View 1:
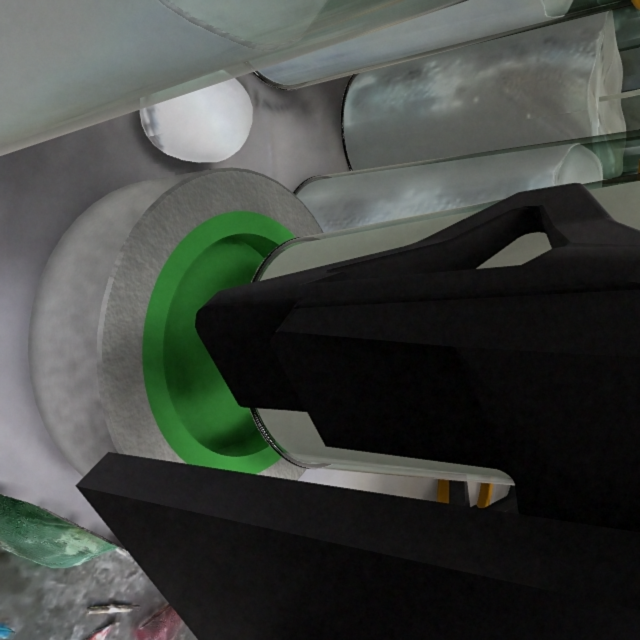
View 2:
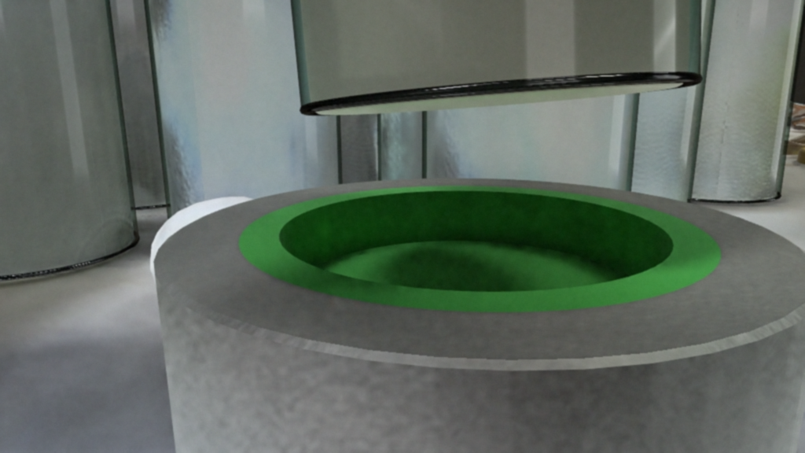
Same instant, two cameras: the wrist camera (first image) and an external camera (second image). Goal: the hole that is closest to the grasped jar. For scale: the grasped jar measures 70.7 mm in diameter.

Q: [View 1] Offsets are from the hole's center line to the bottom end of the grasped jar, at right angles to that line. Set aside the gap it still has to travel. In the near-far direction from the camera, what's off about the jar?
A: It's too far from the camera.
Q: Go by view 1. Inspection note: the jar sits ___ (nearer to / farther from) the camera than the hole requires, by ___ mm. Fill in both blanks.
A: Farther from, 4.8 mm
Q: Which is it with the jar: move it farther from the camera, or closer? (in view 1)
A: Move it closer to the camera, 4.8 mm.
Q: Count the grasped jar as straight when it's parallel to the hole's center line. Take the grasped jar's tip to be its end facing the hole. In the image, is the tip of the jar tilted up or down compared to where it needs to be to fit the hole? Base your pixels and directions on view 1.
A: down
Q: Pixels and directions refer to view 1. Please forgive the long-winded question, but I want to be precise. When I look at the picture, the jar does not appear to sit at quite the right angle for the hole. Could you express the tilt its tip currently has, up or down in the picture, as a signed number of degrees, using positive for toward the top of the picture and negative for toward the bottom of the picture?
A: -6°
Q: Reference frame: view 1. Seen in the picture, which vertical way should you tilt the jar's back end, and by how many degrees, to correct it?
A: Down, 6°
